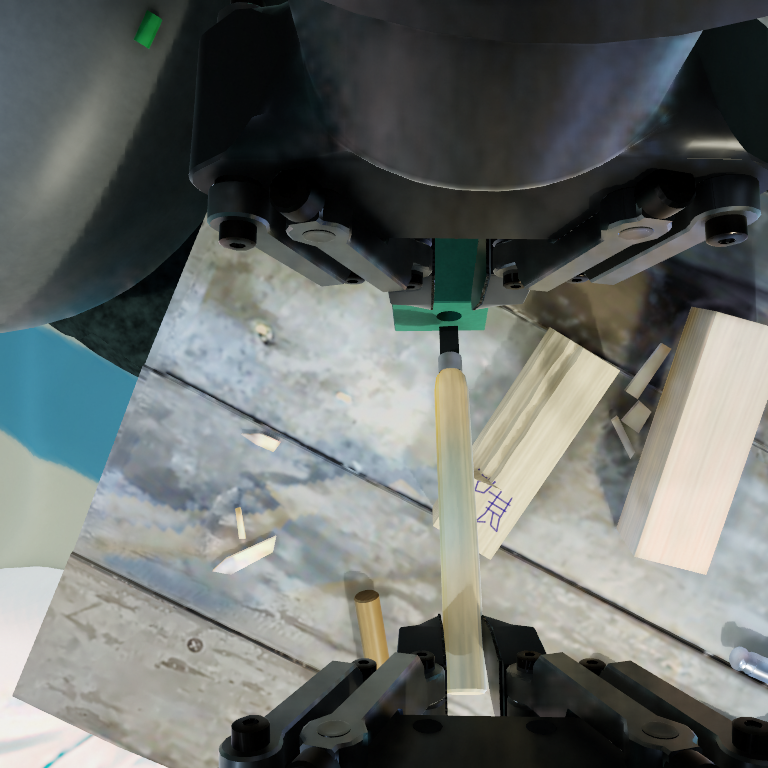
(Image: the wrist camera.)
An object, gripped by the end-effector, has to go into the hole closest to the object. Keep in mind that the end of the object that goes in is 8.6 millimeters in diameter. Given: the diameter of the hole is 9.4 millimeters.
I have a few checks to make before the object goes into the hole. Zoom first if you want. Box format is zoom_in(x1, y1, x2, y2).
zoom_in(380, 280, 490, 390)
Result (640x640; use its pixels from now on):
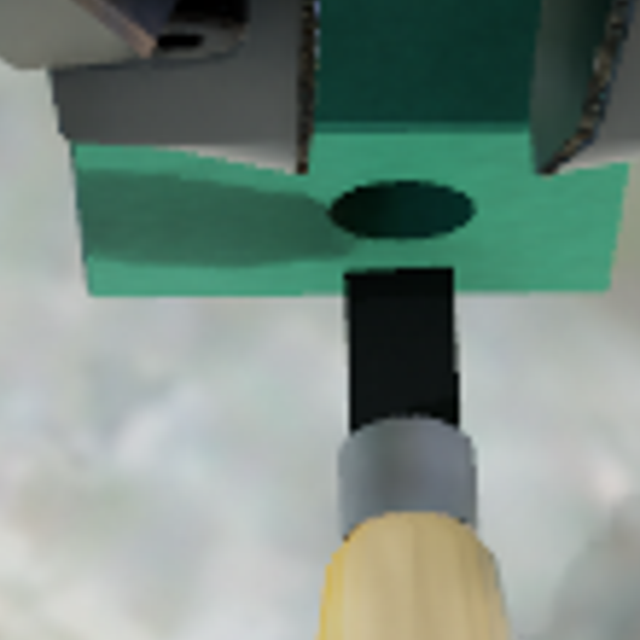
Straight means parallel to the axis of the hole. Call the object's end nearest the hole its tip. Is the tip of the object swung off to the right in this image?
No.
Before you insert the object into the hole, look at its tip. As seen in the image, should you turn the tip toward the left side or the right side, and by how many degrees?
The right side, 2 degrees
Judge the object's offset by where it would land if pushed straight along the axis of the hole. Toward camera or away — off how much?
4.7 mm away from the camera.
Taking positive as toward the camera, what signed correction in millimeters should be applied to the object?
+4.7 mm
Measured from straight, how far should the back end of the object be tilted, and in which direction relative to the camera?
9°, away from the camera
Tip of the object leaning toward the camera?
No
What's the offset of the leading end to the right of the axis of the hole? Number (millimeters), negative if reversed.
-0.3
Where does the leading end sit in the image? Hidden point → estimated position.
x=398, y=265
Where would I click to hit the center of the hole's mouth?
x=401, y=211
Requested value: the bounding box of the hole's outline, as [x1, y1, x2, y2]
[326, 180, 476, 241]
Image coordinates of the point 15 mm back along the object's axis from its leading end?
x=407, y=468
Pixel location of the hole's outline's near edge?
x=400, y=180
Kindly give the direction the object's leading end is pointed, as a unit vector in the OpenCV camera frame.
[0.00, -0.88, 0.47]
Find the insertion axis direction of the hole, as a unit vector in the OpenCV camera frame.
[0.01, -0.95, 0.32]
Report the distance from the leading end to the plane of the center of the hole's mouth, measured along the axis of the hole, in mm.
1.7
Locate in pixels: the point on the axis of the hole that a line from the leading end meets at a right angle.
x=401, y=236
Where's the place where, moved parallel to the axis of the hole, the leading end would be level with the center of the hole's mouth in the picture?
x=397, y=240
